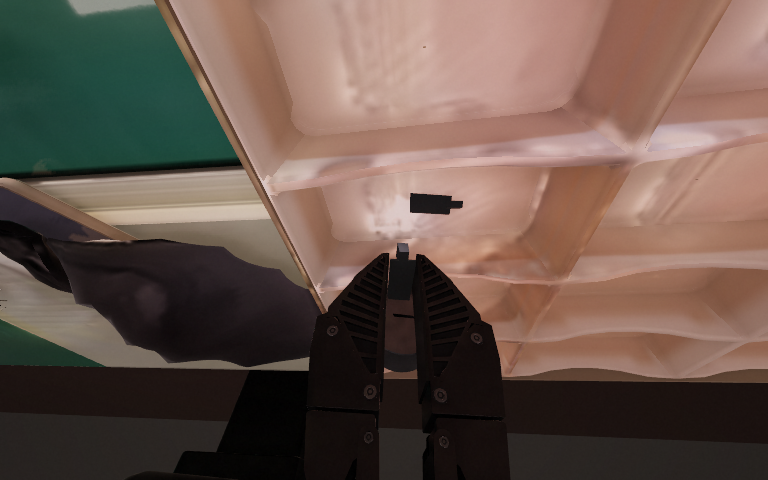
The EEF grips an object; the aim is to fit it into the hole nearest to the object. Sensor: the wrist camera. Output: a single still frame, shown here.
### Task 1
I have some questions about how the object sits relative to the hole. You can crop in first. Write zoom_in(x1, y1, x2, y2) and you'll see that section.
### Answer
zoom_in(340, 200, 480, 340)
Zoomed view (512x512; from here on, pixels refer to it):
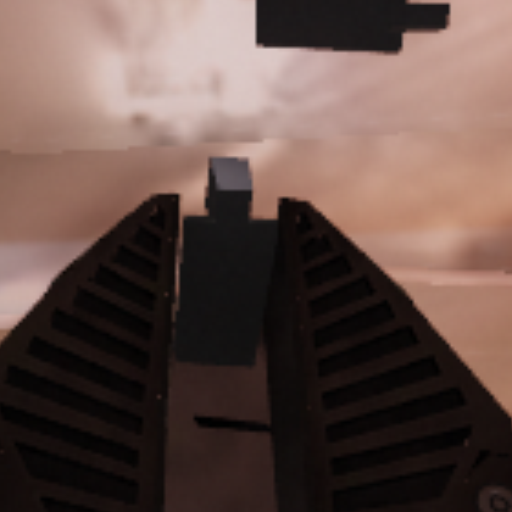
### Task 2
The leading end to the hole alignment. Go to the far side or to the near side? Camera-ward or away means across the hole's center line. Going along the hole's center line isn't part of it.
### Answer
far side
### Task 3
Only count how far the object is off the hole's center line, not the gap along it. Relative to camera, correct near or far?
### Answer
Far
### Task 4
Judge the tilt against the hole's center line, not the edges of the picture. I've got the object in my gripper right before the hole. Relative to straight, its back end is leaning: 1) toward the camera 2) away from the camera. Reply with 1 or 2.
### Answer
2
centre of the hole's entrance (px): (232, 424)
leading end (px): (213, 366)
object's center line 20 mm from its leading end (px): (223, 275)
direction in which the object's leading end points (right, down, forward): [-0.05, 0.84, 0.53]
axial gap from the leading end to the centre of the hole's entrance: 24.4 mm
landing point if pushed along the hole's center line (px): (203, 439)
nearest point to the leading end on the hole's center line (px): (245, 351)
